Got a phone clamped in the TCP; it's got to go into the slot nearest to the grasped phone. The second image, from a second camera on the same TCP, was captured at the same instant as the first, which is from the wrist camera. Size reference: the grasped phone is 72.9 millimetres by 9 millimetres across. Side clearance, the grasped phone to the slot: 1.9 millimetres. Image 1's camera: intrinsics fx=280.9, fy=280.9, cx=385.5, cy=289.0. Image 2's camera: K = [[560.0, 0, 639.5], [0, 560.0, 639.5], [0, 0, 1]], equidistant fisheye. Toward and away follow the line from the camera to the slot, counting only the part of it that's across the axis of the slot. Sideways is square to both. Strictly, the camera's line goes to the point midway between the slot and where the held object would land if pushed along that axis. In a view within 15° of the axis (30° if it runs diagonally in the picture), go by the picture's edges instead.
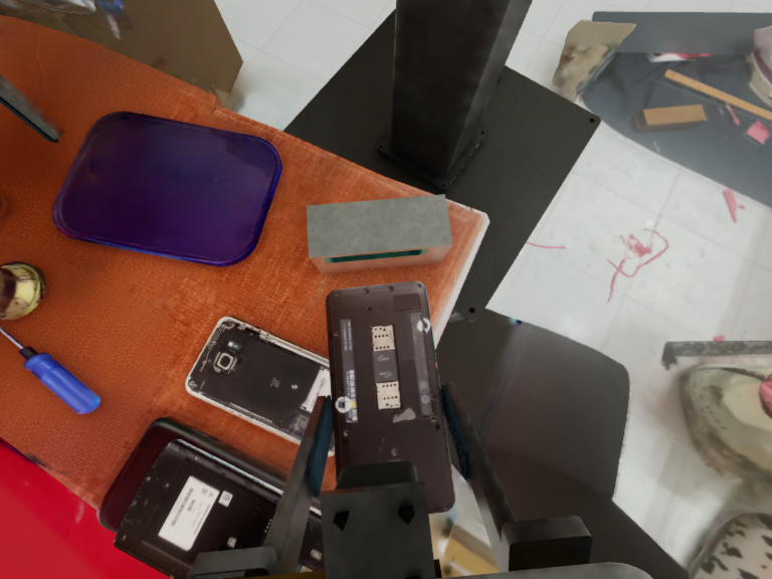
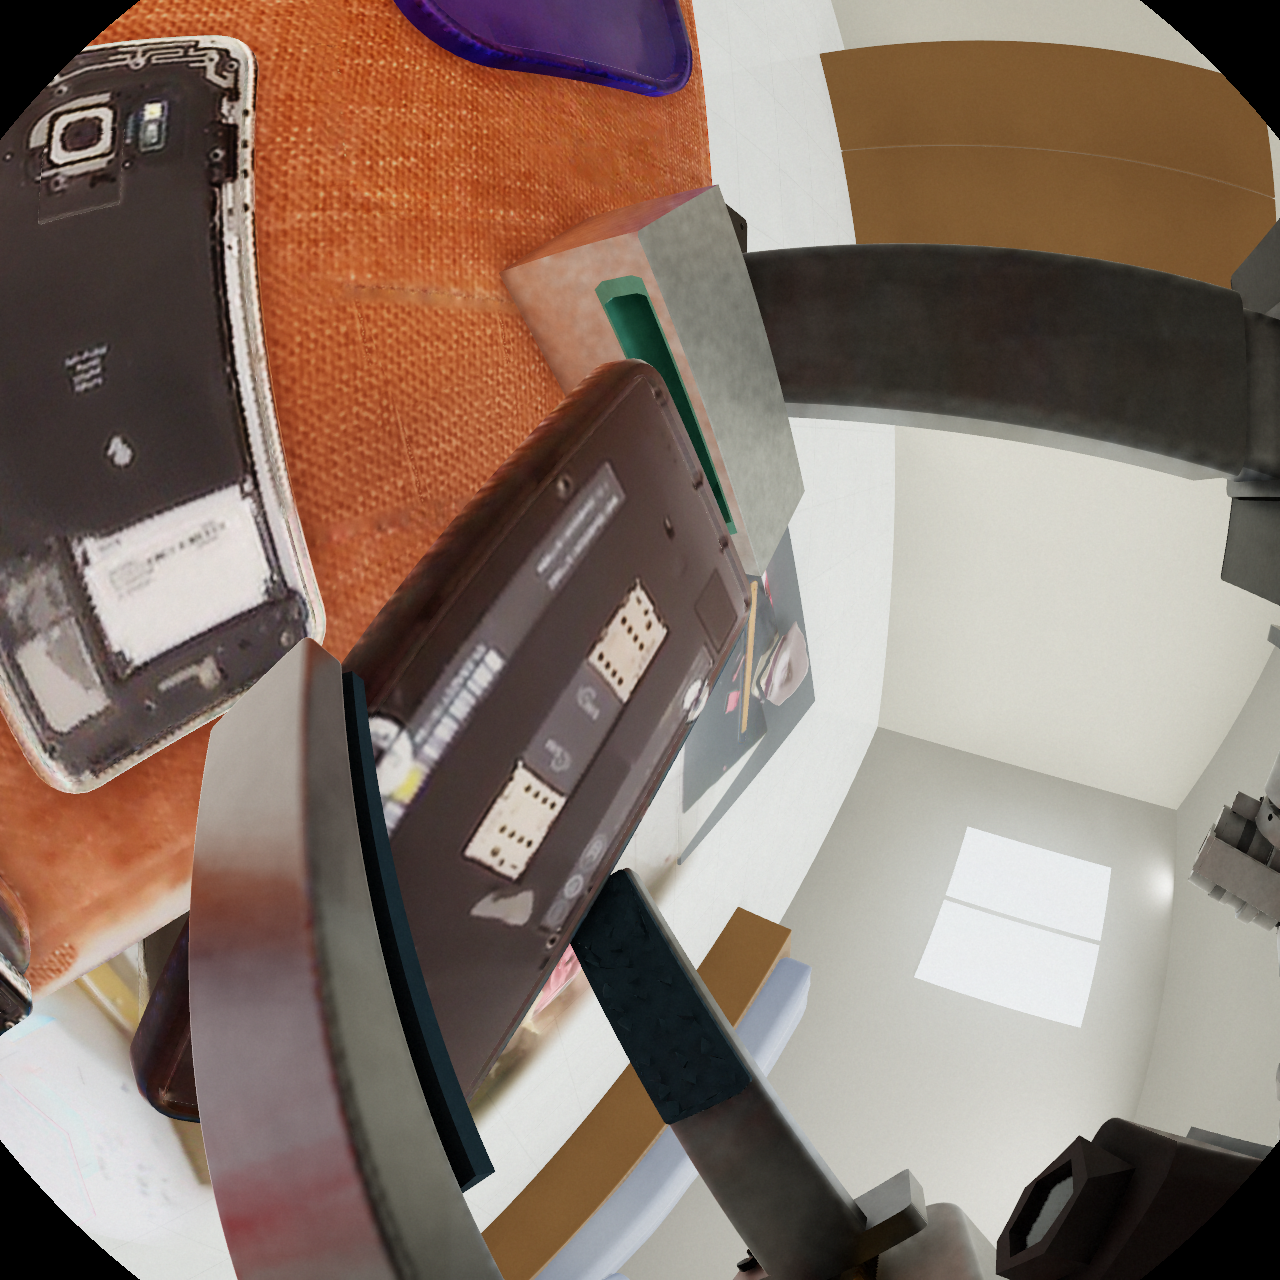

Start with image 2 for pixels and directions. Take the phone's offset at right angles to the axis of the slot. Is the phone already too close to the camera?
Yes
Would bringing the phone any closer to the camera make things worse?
Yes
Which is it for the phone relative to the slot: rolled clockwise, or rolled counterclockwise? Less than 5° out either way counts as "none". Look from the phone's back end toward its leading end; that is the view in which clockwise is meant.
none
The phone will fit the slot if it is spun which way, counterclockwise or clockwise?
clockwise
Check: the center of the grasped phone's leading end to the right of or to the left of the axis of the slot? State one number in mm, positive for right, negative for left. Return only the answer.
14.4
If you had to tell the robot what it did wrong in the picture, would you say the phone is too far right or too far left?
I'd say it's too far right.
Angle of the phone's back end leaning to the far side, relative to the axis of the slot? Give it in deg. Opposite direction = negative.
0
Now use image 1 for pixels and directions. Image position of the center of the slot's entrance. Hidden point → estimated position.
[376, 256]
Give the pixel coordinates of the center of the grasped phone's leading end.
[375, 286]
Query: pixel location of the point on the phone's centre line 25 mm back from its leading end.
[378, 320]
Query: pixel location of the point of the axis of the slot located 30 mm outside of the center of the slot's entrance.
[379, 291]
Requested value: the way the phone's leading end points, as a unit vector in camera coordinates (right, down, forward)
[-0.11, -0.97, 0.21]
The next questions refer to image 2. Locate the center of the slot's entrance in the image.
[675, 421]
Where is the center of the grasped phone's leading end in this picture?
[698, 492]
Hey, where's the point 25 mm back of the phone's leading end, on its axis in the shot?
[641, 579]
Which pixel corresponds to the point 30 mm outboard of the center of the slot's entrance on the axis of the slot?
[619, 493]
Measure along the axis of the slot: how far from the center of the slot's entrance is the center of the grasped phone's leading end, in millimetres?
30.8 mm
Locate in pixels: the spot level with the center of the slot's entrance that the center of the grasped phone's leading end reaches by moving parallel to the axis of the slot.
[751, 412]
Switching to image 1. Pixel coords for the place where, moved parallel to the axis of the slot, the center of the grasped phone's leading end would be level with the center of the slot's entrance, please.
[371, 246]
